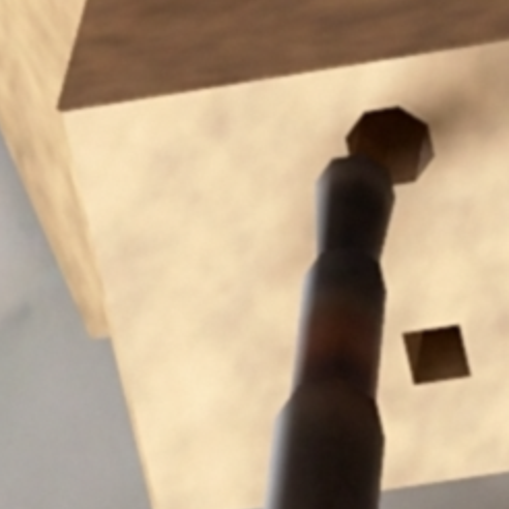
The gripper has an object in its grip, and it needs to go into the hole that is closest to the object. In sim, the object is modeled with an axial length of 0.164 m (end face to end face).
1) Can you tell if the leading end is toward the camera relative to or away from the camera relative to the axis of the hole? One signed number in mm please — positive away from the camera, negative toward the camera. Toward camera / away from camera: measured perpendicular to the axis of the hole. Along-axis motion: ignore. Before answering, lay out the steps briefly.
Leading end at (355, 184), hole at (389, 146)
Gap along the axis ≈ 4.2 mm
Pushed straight in, it lands at (359, 164)
Its miss has a component of 22.9 px away from the camera
Scale that way ≈ 10.63 px/mm
Offset = 22.9 / 10.63 = 2.2 mm
So: 2.2
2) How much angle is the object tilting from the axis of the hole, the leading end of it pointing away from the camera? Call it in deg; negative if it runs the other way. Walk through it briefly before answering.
If it were straight, the object would be seen about 25° from end-on
It's seen about 25° from end-on
Its rear end leans 25 - 25 = 0°
So: 0
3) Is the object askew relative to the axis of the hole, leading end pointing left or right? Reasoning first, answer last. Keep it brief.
Leading end at (355, 184)
50 mm back along its center line: (328, 444)
If it were straight, that would be at (306, 444)
The difference has a component of 21.2 px right
At about 12.57 px/mm, that's 21.2 / 12.57 = 1.7 mm
Its rear end leans asin(1.7 / 50) = 2° that way, so its leading end points left
So: left
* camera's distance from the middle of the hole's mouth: 70.1 cm
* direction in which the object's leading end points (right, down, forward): [0.08, -0.42, 0.90]
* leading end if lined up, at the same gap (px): (386, 167)
